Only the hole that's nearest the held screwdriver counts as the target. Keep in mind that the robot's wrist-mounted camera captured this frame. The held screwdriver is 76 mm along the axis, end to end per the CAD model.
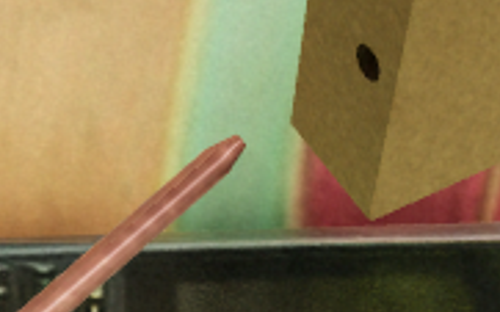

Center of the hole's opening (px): (368, 63)
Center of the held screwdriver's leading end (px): (239, 141)
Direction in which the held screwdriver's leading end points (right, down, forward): [0.72, -0.63, 0.28]
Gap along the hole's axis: 20.5 mm
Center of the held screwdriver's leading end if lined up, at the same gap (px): (224, 123)
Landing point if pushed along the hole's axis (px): (384, 79)
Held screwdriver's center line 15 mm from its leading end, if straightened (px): (128, 188)
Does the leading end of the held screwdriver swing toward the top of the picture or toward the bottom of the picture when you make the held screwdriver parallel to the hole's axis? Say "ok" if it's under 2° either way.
Down
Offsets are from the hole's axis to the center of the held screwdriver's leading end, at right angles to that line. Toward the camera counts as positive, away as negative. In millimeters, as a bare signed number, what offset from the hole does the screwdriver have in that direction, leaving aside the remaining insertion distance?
2.4
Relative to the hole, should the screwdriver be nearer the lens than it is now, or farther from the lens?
Farther
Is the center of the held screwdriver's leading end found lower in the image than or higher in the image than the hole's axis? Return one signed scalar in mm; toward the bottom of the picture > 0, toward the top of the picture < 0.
2.6
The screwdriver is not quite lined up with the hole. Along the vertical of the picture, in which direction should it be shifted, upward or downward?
Upward
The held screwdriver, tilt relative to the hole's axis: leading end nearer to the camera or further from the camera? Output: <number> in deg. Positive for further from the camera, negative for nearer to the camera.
2
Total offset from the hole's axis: 3.5 mm
